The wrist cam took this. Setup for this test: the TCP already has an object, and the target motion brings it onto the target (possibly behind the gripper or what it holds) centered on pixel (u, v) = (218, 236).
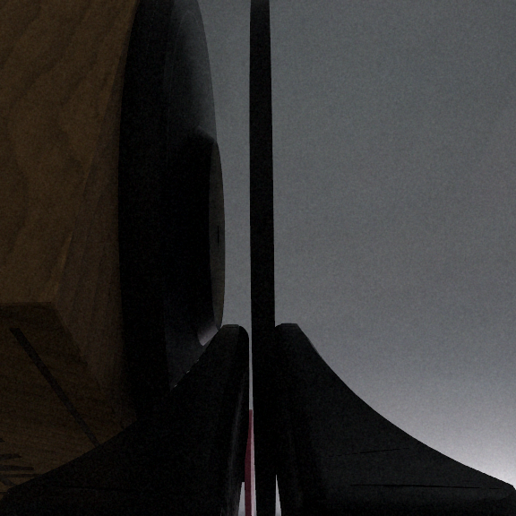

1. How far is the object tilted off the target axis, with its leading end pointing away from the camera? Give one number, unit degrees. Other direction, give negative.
0
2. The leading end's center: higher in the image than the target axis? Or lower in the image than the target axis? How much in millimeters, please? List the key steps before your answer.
Leading end at [257, 261], target at [218, 236]
Gap along the axis ≈ 12.9 mm
Pushed straight on, it lands at [215, 262]
Its miss has a component of 25.8 px down in the image
Scale that way ≈ 3.15 px/mm
Offset = 25.8 / 3.15 = 8.2 mm
=> 8.2 mm lower
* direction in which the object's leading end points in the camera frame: [-1.00, 0.01, -0.02]
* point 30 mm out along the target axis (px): [309, 234]
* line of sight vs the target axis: 85°
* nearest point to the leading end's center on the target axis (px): [257, 235]
